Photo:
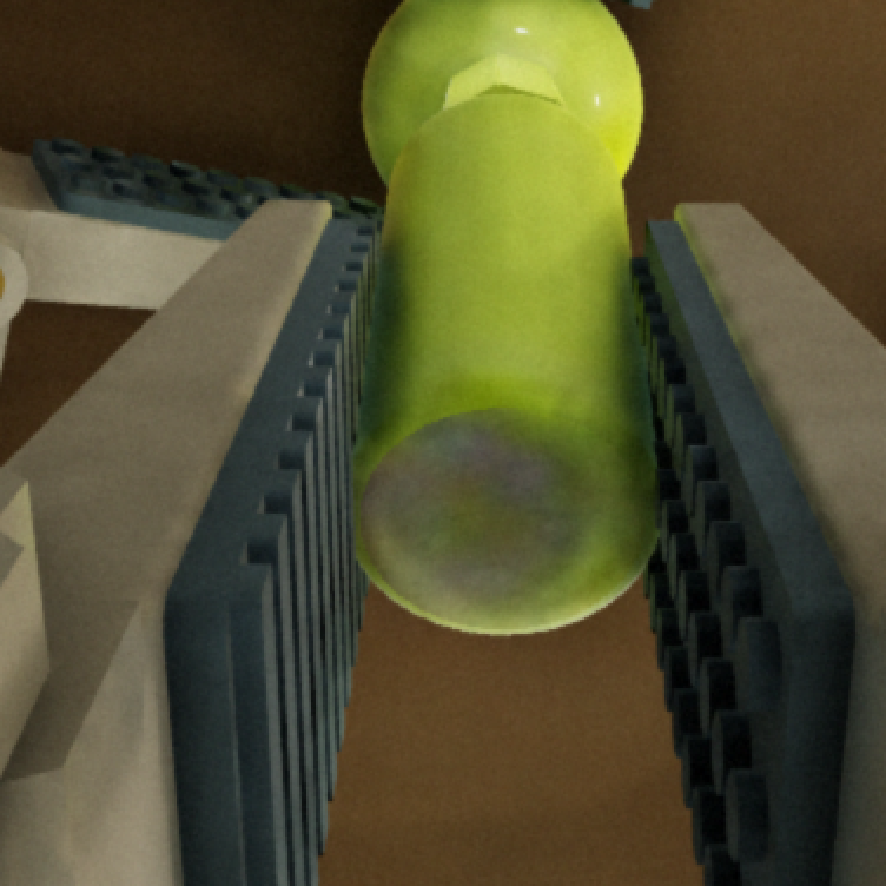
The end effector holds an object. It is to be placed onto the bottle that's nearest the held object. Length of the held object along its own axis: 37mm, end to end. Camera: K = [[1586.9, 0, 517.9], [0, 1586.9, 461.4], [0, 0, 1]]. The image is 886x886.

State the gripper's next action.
Swing the object's rear end 19° up in the image, pivoting on its leading end. Then guide it straight on.
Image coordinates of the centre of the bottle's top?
(507, 165)
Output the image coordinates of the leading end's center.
(505, 198)
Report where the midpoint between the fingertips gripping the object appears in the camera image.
(502, 370)
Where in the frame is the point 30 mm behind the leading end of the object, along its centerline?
(503, 450)
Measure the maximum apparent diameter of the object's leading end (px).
233 px
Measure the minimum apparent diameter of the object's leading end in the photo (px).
208 px
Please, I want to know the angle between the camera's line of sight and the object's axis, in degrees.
28°
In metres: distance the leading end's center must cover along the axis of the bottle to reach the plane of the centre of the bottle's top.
Hard to tell when looking along the axis: about 0.0040 to 0.0180 m. A side view would help.
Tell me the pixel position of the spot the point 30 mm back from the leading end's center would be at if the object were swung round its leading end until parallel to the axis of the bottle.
(514, 283)
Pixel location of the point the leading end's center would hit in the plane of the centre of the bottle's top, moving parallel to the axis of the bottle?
(502, 172)
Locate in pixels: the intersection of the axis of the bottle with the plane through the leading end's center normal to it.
(510, 191)
